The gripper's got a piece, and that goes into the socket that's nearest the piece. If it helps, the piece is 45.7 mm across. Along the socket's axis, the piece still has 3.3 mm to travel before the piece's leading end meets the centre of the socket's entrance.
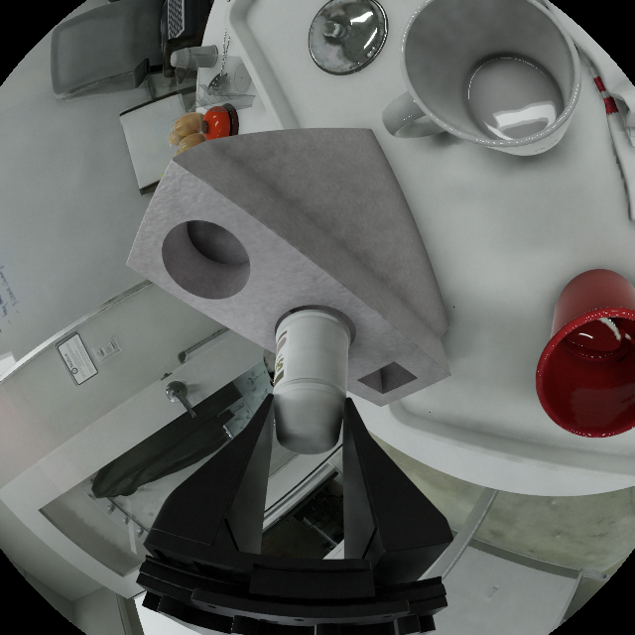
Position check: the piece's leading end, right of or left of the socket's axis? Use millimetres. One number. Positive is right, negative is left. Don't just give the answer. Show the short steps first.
Leading end at (313, 338), socket at (315, 334)
Gap along the axis ≈ 3.3 mm
Pushed straight in, it lands at (313, 334)
Its miss has a component of 1.8 px left
Scale that way ≈ 1.6 px/mm
Offset = 1.8 / 1.6 = 1.1 mm
=> -1.1
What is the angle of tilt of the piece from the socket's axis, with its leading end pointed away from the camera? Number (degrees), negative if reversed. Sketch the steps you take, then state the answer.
If it were straight, the piece would be seen about 51° from end-on
It's seen about 43° from end-on
Its back end leans 51 - 43 = 8° toward the camera, so its leading end points away from the camera
=> 8
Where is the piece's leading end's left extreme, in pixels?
(276, 336)
